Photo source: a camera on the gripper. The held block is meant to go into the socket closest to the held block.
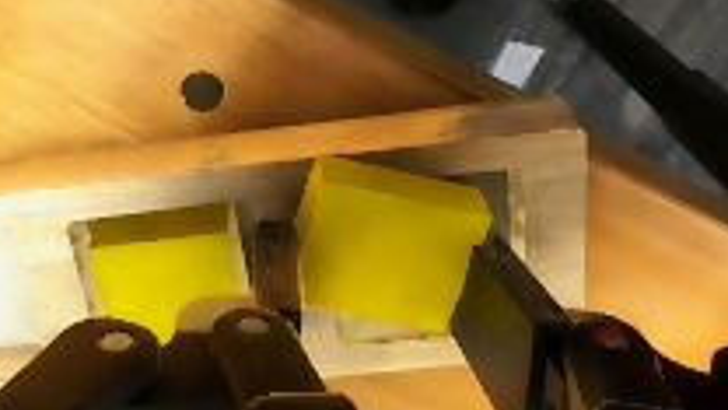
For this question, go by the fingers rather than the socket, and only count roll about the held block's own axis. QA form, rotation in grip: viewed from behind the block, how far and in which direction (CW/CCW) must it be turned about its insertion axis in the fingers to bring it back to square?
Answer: 11° CCW
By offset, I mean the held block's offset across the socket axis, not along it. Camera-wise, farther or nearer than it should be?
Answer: Nearer
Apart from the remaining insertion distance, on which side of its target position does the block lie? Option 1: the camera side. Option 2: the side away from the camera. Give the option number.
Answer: 1
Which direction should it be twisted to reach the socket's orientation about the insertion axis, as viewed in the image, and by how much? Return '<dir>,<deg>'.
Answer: counterclockwise,22
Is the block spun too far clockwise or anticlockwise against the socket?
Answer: clockwise
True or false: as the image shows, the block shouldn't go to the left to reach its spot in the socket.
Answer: True
